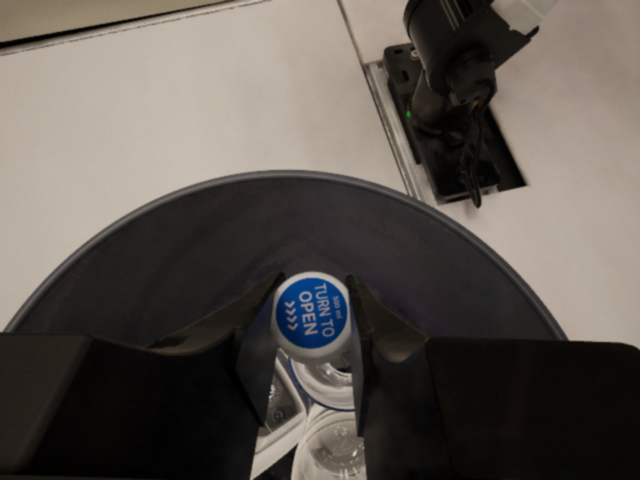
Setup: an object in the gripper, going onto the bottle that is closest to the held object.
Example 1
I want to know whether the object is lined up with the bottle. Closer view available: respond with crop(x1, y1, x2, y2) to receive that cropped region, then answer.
crop(220, 260, 410, 450)
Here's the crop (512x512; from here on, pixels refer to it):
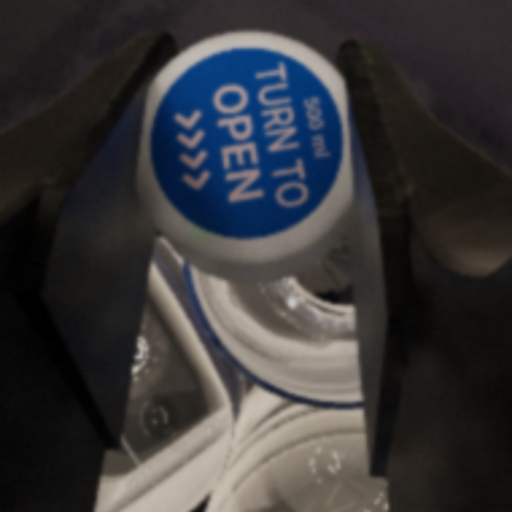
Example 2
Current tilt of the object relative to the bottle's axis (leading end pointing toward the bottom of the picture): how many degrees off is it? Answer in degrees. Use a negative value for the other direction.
8
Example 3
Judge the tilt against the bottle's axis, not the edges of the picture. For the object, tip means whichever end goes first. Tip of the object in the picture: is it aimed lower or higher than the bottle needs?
lower
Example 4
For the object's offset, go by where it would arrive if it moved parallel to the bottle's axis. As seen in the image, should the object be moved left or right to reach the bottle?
Right
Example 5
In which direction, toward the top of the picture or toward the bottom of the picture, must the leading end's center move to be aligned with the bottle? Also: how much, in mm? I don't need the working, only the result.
Down, 9.1 mm
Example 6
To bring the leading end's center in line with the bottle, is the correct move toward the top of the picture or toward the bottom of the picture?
Down
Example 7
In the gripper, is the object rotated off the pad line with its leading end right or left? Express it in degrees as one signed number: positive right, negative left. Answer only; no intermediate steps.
0
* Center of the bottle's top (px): [353, 236]
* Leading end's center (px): [253, 168]
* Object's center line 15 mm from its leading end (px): [247, 142]
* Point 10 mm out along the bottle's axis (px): [358, 235]
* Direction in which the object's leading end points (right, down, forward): [0.04, 0.43, 0.90]
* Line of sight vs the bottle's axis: 4 degrees
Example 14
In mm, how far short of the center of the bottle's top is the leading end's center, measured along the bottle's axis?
Unclear when looking along the axis: about 6 to 22 mm. A side view would settle it.
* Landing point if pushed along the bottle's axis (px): [255, 174]
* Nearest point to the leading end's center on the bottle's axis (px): [359, 235]
